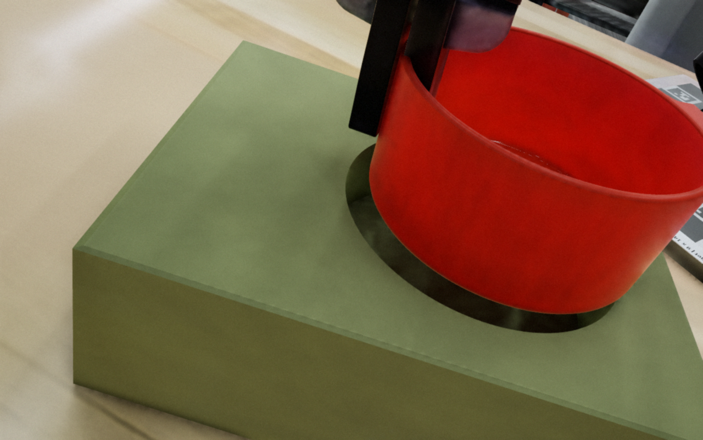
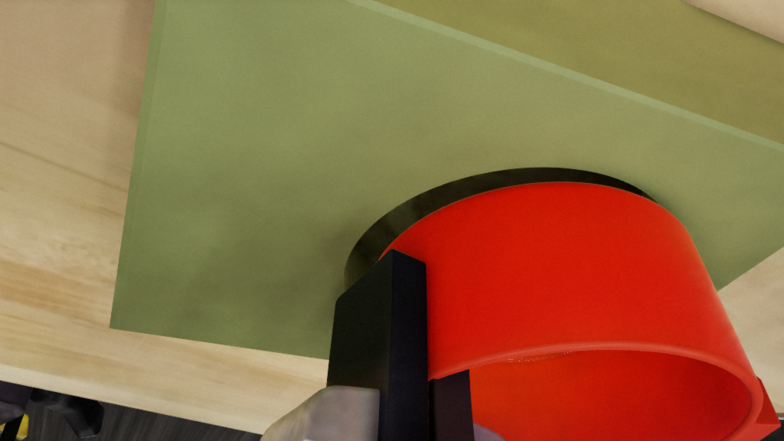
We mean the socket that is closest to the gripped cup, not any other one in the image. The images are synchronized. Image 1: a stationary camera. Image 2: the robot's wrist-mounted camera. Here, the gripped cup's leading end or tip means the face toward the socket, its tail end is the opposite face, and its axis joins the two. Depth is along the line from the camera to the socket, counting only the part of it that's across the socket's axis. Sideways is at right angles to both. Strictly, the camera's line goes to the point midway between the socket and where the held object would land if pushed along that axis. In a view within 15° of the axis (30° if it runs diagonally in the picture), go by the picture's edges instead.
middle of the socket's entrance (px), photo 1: (483, 218)
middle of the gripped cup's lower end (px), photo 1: (498, 213)
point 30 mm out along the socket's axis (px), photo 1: (537, 119)
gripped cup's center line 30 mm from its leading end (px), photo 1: (550, 113)
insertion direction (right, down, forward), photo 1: [-0.27, 0.74, 0.61]
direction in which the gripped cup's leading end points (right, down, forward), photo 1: [-0.25, 0.75, 0.61]
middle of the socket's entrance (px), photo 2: (505, 279)
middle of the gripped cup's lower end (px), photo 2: (524, 282)
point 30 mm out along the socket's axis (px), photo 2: (529, 407)
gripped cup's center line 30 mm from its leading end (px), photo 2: (548, 411)
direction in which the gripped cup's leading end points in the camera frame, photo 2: [-0.02, -0.77, 0.63]
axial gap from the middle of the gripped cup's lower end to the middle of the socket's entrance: 1.4 mm
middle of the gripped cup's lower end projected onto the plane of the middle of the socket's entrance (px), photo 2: (523, 277)
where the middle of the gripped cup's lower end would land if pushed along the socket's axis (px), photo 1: (496, 217)

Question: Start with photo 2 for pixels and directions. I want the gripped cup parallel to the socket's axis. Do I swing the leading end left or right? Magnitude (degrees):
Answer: left, 1 deg

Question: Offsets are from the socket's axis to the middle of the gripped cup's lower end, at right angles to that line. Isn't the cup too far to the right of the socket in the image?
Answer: Yes

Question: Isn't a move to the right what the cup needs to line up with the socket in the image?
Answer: No

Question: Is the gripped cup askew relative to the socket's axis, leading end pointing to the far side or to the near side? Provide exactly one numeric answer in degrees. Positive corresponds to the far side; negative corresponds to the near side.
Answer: 1

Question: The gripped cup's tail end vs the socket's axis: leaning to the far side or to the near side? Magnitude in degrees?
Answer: near side, 1 deg

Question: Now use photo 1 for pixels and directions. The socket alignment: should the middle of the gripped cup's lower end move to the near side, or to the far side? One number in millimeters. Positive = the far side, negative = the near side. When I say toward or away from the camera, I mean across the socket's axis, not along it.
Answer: -3.1

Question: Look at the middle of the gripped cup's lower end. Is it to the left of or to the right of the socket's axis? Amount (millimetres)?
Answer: right, 2.7 mm
